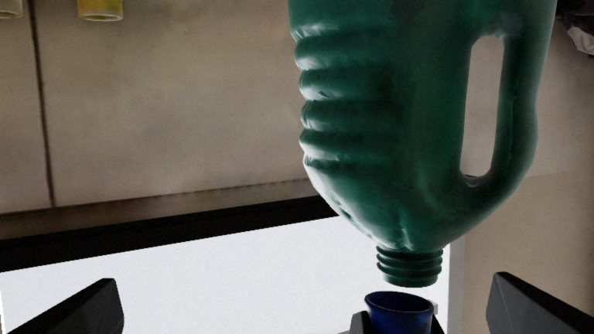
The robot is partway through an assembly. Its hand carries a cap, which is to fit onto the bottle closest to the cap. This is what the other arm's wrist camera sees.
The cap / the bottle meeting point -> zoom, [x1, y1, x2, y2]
[330, 184, 480, 334]
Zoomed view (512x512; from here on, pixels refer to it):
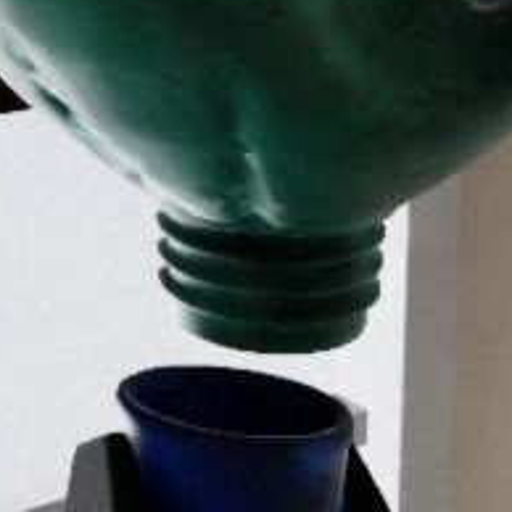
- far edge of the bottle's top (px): [266, 282]
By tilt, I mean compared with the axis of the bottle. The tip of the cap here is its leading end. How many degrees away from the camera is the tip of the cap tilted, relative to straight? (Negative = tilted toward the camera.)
7.6°
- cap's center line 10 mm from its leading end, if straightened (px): [232, 463]
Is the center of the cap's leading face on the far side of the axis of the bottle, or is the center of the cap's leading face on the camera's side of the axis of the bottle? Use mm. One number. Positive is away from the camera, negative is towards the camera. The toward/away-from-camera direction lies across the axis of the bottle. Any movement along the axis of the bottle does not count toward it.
7.4
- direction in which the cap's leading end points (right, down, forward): [0.07, -1.00, -0.04]
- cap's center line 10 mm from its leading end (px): [228, 466]
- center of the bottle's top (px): [267, 316]
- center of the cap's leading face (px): [233, 399]
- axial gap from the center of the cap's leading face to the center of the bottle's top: 16.1 mm
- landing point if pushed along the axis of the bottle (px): [235, 295]
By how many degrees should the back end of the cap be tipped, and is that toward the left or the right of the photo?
3.2°, toward the right.
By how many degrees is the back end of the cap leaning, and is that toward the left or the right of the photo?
3.2°, toward the left.
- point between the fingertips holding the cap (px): [208, 431]
